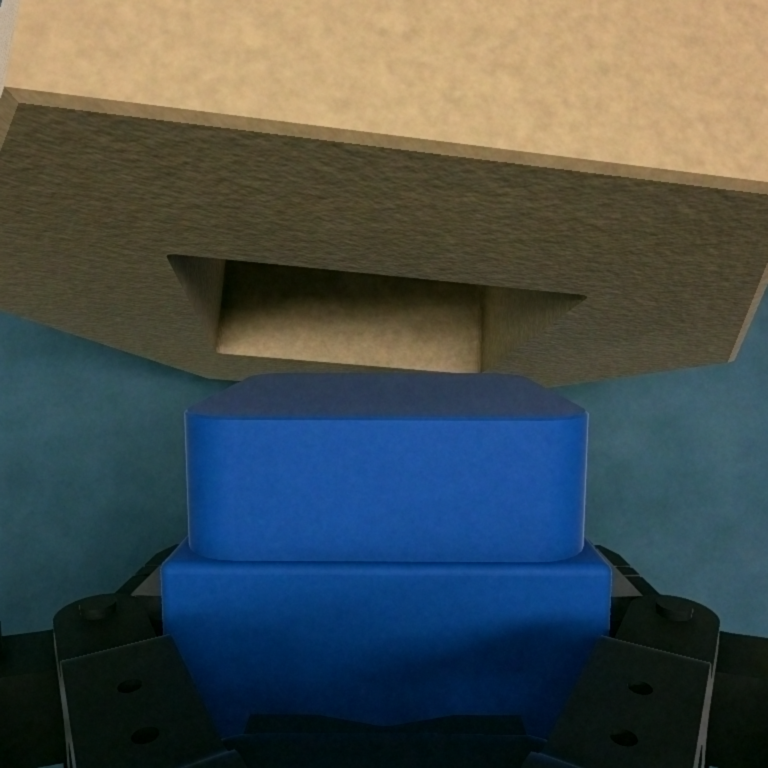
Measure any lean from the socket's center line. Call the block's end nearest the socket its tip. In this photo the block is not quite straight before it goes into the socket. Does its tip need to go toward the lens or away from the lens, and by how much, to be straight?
Away from the lens, 18°
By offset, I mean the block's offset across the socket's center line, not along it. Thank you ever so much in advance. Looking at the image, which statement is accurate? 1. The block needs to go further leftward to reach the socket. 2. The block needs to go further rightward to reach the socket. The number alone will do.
1
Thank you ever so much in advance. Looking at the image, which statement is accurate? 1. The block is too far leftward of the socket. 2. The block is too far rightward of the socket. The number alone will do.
2
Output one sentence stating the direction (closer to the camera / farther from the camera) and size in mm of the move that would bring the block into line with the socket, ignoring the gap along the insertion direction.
Move it 11 mm farther from the camera.
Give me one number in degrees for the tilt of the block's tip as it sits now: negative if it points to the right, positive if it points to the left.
+3°
